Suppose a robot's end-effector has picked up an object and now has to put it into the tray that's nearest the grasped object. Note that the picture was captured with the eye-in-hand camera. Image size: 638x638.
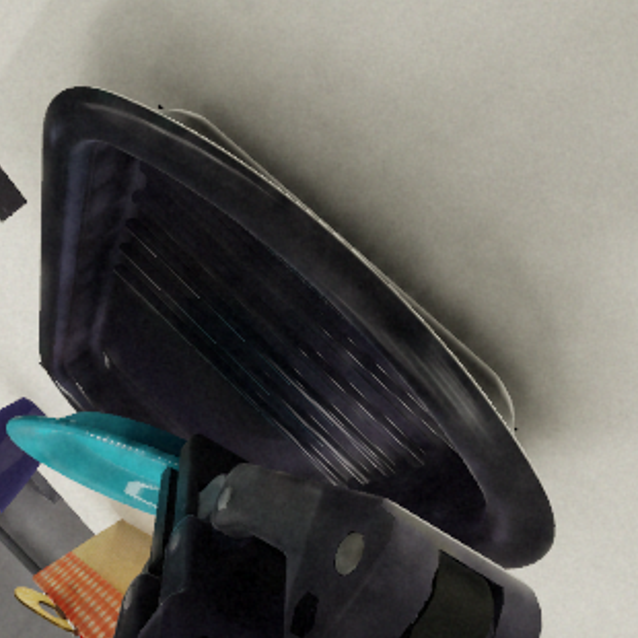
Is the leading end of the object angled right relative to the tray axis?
No
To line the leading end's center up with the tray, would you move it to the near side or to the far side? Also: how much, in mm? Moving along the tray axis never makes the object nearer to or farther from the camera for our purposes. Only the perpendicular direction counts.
Unclear from this view: probably between 5.0 mm to the near side and 6.0 mm to the far side. I'd look again from closer, or from another side.
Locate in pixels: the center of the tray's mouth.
(182, 421)
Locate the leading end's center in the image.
(155, 454)
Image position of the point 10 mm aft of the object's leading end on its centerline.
(144, 482)
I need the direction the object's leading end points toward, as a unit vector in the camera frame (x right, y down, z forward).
[0.32, -0.79, 0.52]
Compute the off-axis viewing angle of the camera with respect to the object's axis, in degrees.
76
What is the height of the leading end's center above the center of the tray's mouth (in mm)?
14.7
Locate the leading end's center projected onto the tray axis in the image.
(154, 451)
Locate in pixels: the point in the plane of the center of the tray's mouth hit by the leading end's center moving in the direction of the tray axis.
(183, 424)
